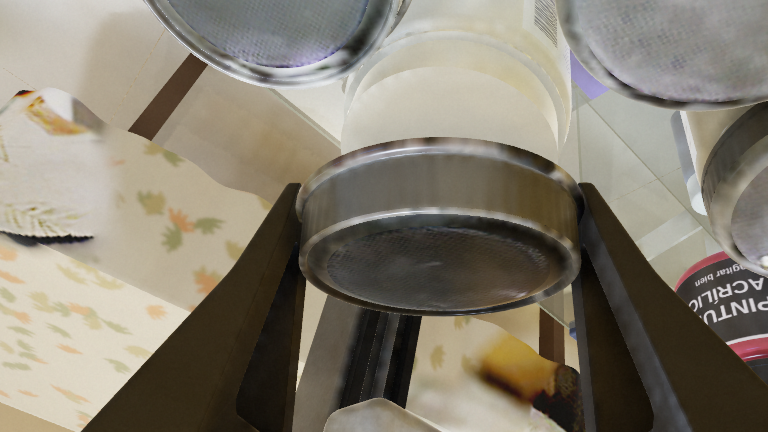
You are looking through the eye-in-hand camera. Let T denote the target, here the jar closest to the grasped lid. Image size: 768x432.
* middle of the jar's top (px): (445, 161)
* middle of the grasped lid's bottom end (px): (436, 218)
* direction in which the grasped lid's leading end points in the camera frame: [0.04, -0.89, 0.46]
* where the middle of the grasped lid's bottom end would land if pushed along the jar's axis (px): (447, 159)
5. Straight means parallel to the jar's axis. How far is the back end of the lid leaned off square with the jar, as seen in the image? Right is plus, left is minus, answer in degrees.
9°
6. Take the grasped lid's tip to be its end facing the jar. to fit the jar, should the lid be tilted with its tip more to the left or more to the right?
right
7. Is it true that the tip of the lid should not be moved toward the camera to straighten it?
Yes
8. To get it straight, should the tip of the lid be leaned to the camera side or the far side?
Lean it 15° to the far side.
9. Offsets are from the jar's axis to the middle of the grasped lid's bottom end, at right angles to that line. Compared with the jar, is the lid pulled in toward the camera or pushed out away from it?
Pulled in
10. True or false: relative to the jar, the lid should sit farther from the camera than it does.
True
